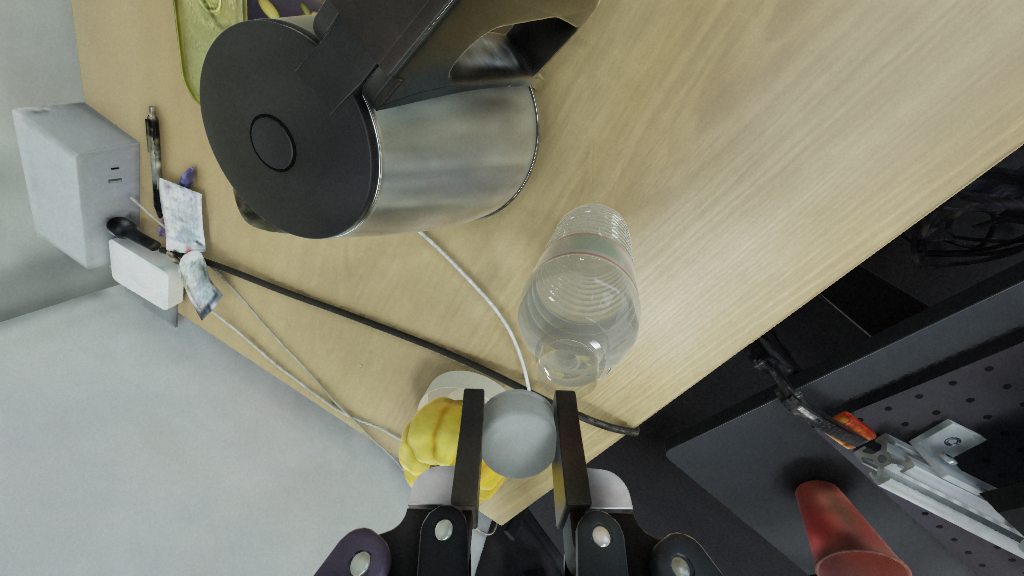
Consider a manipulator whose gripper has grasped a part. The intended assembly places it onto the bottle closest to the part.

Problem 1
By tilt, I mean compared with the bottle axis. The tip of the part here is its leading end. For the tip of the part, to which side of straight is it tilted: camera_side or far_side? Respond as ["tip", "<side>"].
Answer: ["tip", "far_side"]

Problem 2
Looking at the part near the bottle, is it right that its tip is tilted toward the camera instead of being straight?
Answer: No

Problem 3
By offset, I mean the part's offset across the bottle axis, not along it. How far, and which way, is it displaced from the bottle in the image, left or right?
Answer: 13 mm left

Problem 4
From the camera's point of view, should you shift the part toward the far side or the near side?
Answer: The near side

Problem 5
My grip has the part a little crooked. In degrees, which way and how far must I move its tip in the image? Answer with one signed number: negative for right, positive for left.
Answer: -14°

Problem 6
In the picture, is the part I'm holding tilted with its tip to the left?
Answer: Yes

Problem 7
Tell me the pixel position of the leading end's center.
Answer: (517, 424)

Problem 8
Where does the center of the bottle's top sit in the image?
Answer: (568, 364)

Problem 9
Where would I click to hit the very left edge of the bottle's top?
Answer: (539, 355)

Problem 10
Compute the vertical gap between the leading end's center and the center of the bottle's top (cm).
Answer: 2.9 cm

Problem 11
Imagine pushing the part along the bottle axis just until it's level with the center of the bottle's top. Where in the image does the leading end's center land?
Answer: (533, 372)

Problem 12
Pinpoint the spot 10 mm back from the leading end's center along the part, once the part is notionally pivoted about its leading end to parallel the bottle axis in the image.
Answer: (510, 446)
